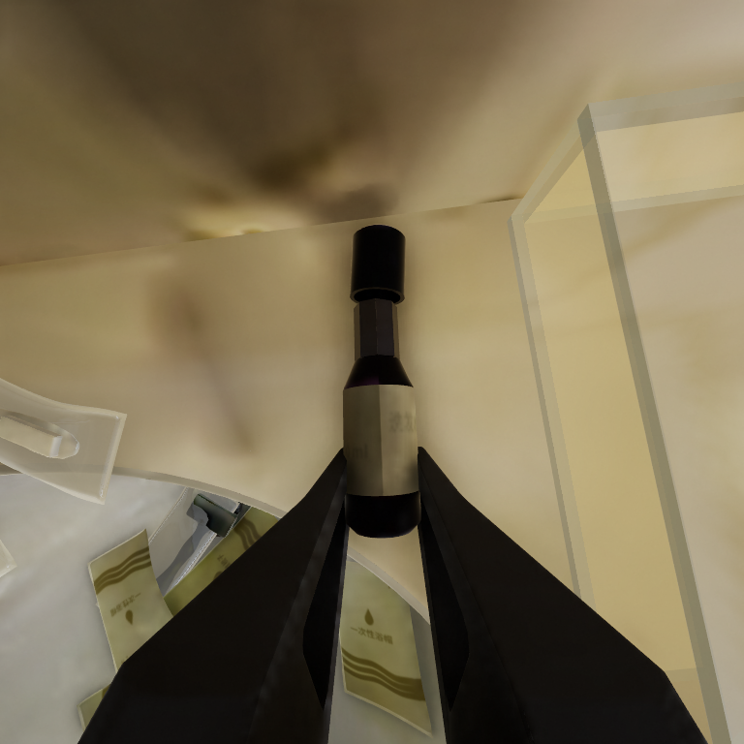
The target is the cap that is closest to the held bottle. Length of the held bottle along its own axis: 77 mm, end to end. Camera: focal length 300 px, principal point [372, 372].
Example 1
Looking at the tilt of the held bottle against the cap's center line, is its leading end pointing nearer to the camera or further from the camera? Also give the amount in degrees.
6° further

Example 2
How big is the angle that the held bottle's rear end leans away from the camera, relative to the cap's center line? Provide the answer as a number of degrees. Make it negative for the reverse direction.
-6

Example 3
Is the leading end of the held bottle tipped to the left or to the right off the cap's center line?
left

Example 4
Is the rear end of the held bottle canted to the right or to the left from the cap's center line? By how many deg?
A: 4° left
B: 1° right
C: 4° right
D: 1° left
C

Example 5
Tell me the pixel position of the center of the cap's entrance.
[377, 297]

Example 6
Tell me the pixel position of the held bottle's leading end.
[375, 308]

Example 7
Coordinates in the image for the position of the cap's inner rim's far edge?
[376, 305]

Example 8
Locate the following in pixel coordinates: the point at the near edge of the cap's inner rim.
[377, 288]

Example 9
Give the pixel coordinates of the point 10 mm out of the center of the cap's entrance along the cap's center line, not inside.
[376, 323]

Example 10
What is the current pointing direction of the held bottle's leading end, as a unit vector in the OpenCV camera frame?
[-0.03, -0.98, 0.22]

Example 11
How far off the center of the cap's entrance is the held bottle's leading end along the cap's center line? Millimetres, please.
4.2 mm

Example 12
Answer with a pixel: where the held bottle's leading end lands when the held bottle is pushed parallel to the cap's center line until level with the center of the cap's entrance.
[375, 297]

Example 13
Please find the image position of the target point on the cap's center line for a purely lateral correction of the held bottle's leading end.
[376, 308]

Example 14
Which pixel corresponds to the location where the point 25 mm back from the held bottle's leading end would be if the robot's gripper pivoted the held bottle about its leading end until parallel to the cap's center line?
[373, 373]
